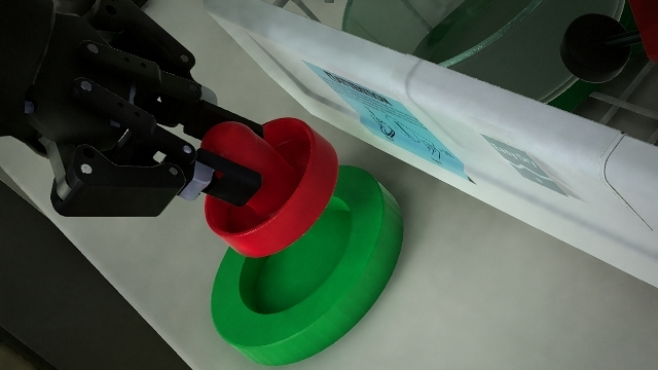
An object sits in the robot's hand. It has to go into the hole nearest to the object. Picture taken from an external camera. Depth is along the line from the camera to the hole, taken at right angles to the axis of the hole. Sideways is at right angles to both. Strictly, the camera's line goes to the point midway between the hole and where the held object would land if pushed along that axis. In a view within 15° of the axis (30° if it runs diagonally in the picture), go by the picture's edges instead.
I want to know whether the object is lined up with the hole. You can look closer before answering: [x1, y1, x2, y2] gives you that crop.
[80, 10, 440, 370]
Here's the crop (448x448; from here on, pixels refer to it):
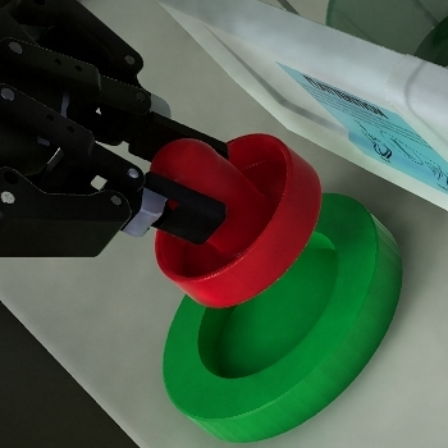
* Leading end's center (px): (252, 232)
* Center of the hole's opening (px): (266, 302)
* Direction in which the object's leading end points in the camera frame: [0.60, 0.53, 0.60]
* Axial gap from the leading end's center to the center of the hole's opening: 35 mm
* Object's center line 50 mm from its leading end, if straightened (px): (175, 160)
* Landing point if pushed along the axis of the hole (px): (303, 279)
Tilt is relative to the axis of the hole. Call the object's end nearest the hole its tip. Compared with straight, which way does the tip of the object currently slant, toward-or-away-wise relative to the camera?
Away from the camera
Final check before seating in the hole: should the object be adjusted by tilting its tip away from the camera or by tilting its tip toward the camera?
It should be adjusted by tilting its tip 3° toward the camera.
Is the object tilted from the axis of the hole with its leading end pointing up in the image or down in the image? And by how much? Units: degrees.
Up, 2°
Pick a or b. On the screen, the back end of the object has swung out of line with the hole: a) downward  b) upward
a
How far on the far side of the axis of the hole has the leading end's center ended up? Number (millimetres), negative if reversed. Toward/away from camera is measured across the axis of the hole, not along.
-9
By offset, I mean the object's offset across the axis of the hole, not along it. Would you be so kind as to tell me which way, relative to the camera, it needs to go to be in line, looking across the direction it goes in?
Away from the camera
